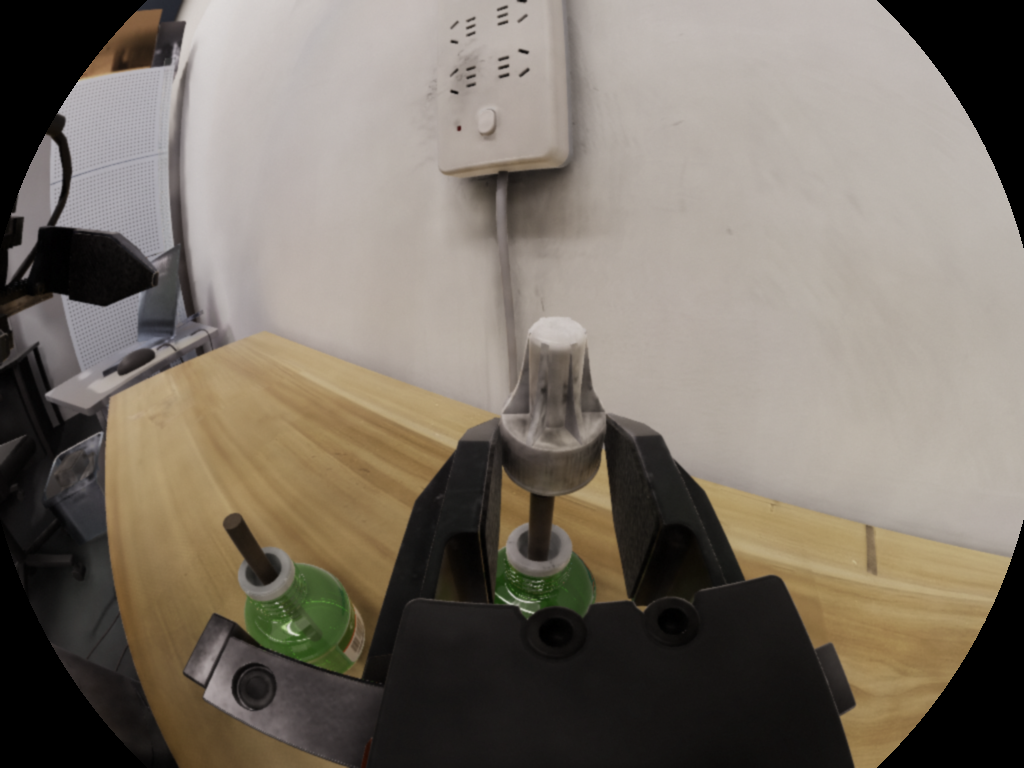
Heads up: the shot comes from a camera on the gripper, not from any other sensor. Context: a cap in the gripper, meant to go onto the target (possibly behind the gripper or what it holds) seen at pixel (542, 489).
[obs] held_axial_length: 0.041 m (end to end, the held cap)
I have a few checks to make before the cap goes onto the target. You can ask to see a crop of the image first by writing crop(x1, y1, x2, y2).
crop(460, 340, 650, 530)
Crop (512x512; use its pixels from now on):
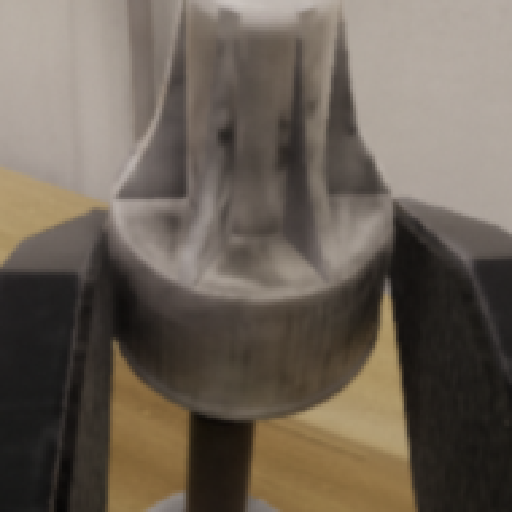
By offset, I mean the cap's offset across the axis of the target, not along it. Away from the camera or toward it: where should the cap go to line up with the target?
Toward it
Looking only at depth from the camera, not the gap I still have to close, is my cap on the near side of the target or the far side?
It's on the far side.
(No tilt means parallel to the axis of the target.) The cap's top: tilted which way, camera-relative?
Toward the camera.
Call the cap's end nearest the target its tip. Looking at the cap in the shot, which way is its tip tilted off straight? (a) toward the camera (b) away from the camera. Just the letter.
b
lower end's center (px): (245, 309)
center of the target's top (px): (223, 402)
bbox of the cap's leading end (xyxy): [111, 213, 379, 422]
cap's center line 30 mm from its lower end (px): (258, 80)
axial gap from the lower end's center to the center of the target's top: 6.4 mm
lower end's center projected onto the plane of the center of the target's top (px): (241, 355)
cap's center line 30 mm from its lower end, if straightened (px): (263, 39)
